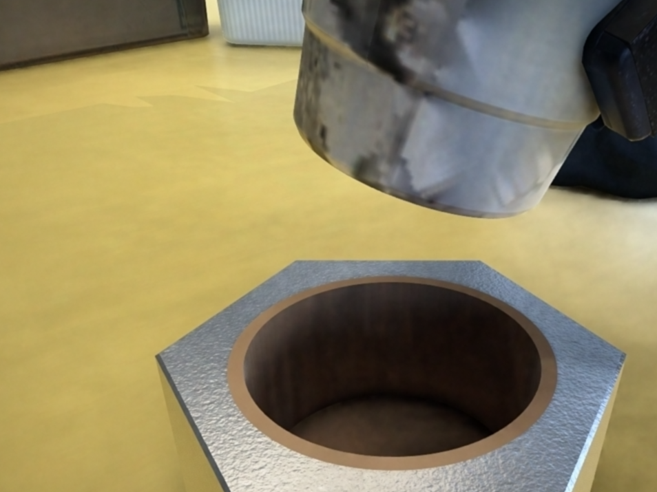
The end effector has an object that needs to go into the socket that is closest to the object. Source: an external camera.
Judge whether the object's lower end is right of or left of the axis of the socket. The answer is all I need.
right

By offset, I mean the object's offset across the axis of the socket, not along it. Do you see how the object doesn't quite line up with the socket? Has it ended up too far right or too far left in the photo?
It's ended up too far right.

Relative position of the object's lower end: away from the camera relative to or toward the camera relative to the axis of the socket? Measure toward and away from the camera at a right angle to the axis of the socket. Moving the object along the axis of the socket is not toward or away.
away

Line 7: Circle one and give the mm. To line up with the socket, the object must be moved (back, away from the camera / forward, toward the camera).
Forward, toward the camera, 11.0 mm

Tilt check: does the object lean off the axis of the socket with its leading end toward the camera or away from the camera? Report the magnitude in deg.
0°

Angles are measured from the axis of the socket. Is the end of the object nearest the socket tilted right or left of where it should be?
left

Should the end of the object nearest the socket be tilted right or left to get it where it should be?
right
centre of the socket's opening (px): x=392, y=352
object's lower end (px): x=417, y=158
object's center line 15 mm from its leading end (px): x=445, y=80
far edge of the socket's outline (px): x=396, y=281
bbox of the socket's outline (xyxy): [243, 282, 540, 456]
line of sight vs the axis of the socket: 54°
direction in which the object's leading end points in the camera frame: [-0.30, 0.79, 0.54]
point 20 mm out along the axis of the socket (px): x=394, y=267
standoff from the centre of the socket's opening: 37.7 mm
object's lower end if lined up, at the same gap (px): x=396, y=178
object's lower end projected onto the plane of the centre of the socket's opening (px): x=411, y=324
